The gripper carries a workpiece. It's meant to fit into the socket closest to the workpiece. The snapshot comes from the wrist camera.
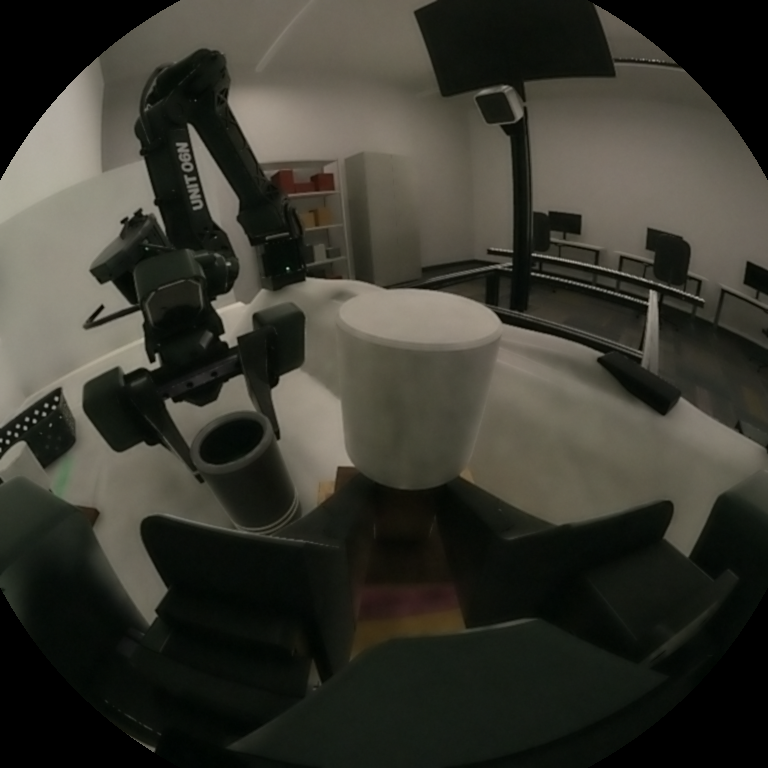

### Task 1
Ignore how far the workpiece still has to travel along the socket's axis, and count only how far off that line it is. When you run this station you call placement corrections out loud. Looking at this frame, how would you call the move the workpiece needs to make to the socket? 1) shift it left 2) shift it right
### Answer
1
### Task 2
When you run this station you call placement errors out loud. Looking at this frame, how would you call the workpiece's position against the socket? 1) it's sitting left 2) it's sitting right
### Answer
2
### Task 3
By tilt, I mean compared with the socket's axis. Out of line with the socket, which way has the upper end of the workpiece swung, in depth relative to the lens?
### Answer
Toward the lens
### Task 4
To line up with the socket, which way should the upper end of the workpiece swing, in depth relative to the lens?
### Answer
Away from the lens
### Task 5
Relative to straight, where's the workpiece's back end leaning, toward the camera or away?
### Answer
It's leaning toward the camera.
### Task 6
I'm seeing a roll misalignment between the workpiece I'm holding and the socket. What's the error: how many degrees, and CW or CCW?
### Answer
5° CW
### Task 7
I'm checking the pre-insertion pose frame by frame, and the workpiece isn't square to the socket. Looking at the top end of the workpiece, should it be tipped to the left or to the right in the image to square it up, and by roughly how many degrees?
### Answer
To the left, about 5°
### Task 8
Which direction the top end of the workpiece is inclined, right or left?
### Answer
It is inclined to the right.
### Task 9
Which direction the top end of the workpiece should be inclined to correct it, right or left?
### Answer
It should be inclined to the left.
